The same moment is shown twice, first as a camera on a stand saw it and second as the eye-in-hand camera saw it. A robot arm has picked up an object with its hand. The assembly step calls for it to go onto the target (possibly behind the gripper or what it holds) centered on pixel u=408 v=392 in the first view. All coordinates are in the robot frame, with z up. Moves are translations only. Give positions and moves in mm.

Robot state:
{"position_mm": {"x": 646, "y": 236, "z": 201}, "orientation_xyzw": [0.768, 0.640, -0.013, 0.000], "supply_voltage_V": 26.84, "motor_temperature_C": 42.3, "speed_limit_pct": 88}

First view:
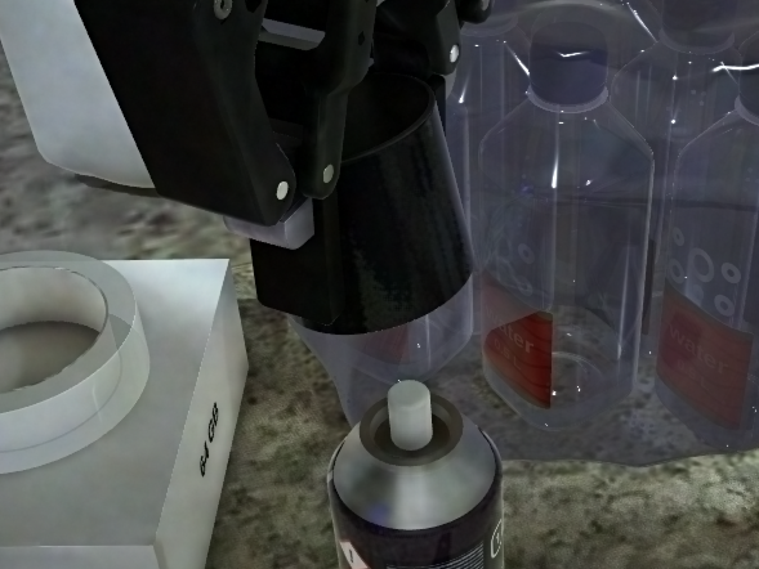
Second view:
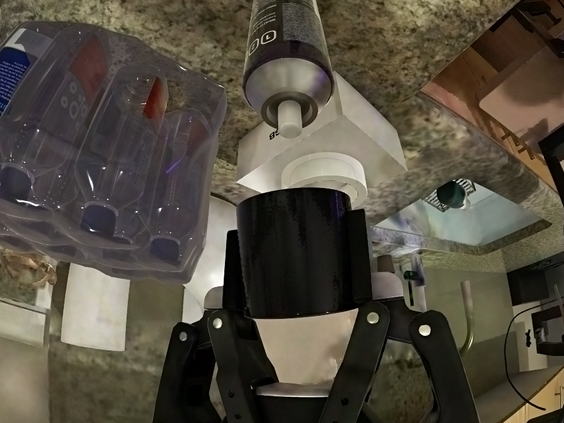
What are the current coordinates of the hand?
{"x": 646, "y": 236, "z": 201}
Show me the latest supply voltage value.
26.84 V
